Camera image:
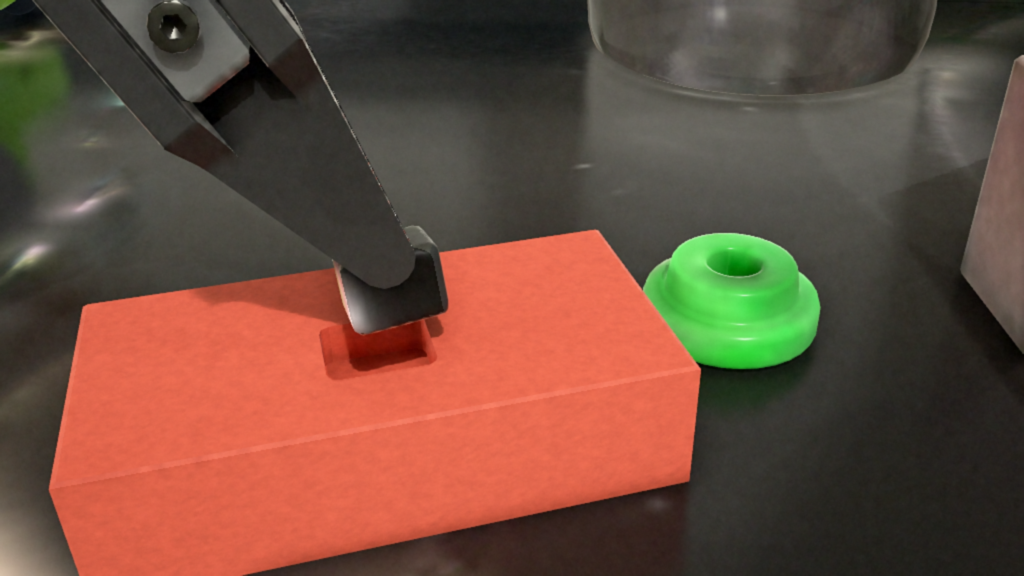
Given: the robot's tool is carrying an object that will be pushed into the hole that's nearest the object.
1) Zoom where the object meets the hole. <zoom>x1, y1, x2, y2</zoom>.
<zoom>260, 220, 550, 510</zoom>
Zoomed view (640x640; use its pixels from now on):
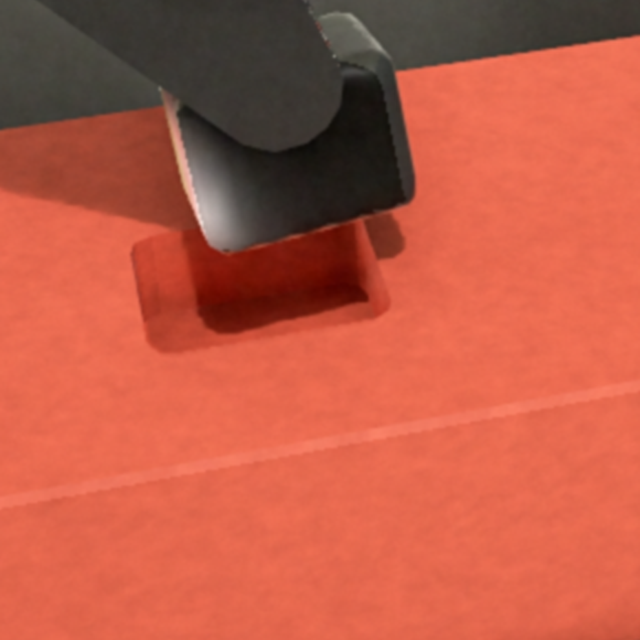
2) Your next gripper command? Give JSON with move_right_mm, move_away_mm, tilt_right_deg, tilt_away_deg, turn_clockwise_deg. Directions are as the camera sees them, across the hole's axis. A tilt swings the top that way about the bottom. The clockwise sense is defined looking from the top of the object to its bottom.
{"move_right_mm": -3.4, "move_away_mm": 0.3, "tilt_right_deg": 6, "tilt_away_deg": -11, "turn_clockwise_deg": 3}
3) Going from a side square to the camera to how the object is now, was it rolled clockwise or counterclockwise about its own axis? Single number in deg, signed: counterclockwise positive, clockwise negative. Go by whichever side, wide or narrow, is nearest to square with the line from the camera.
7
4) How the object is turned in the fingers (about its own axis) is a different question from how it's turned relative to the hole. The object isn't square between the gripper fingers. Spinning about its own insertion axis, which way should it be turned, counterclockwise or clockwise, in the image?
clockwise
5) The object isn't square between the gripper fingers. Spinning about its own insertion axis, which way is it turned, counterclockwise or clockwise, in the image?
counterclockwise
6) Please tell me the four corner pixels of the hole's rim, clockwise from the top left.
(127, 239), (356, 202), (396, 315), (149, 357)
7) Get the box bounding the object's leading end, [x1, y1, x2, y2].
[186, 151, 426, 267]
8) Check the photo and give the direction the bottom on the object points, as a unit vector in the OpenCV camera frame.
[0.16, 0.92, 0.37]
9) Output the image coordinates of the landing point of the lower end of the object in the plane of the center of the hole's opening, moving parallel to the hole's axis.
(309, 273)
